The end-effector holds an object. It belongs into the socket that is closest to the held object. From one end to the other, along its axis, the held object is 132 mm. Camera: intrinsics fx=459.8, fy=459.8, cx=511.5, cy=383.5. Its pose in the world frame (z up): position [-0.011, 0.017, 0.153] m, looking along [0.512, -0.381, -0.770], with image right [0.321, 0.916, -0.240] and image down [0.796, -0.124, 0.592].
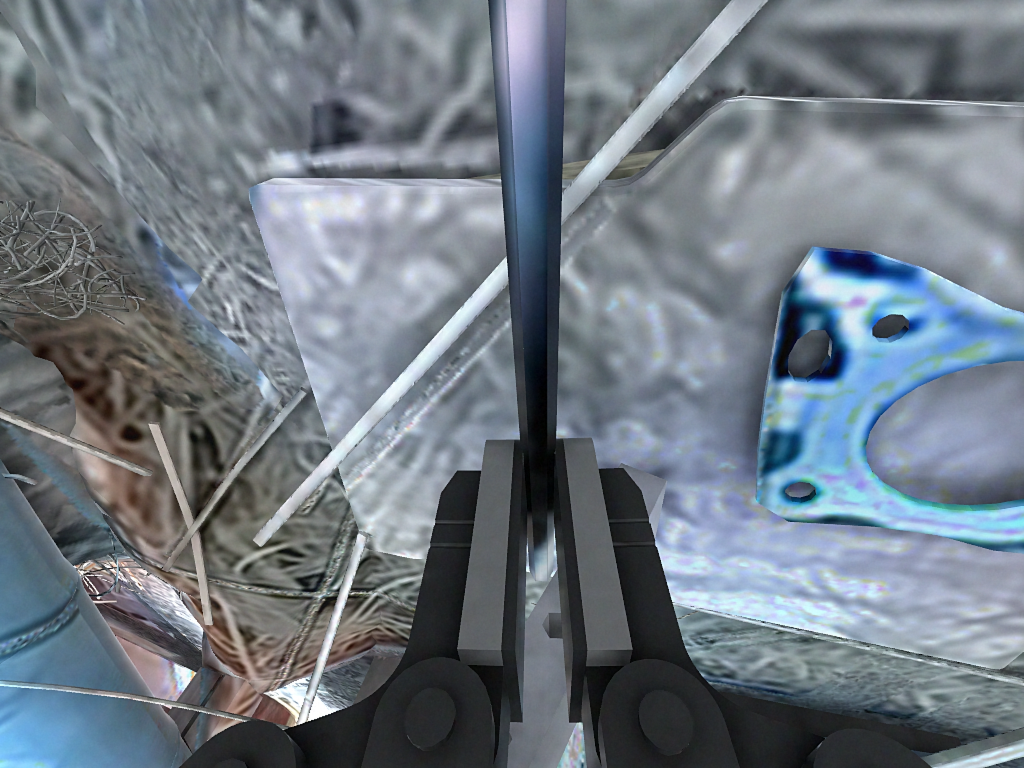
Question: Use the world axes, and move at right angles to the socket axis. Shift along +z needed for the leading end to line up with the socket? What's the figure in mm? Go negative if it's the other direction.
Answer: 6.4

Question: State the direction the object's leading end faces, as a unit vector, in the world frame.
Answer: [0.94, -0.31, -0.17]

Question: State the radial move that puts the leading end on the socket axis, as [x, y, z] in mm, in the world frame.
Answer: [1.3, 4.7, 6.4]

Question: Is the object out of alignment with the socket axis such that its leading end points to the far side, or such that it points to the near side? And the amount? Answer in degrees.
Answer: 10° to the far side

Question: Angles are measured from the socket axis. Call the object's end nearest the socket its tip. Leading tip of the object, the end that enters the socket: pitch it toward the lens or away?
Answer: Toward the lens

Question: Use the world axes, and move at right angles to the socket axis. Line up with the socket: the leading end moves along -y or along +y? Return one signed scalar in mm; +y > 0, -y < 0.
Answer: 4.7

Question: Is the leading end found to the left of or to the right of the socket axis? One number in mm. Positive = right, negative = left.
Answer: -3.5

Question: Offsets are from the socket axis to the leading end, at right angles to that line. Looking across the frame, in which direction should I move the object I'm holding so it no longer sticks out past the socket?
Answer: To the right.

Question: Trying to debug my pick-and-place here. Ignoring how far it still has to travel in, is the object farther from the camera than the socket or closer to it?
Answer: Farther

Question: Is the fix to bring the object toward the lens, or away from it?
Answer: Toward the lens, 7.3 mm.

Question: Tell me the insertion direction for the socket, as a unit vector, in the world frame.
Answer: [0.96, -0.27, 0.00]

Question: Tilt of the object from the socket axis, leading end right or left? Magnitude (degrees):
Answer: 1° left

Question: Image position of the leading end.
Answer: (541, 570)

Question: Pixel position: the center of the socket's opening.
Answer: (556, 625)

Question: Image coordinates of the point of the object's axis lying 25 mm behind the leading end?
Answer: (540, 525)

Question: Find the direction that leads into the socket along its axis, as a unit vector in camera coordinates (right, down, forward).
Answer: [0.06, 0.80, 0.60]

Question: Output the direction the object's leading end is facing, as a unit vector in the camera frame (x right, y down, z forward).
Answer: [0.06, 0.69, 0.73]

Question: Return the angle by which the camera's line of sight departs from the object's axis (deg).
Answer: 21

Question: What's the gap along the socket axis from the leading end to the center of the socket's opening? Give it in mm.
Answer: 12.9 mm

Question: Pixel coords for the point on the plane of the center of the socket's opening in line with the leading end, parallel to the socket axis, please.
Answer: (542, 597)

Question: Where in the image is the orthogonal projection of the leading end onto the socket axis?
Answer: (556, 599)
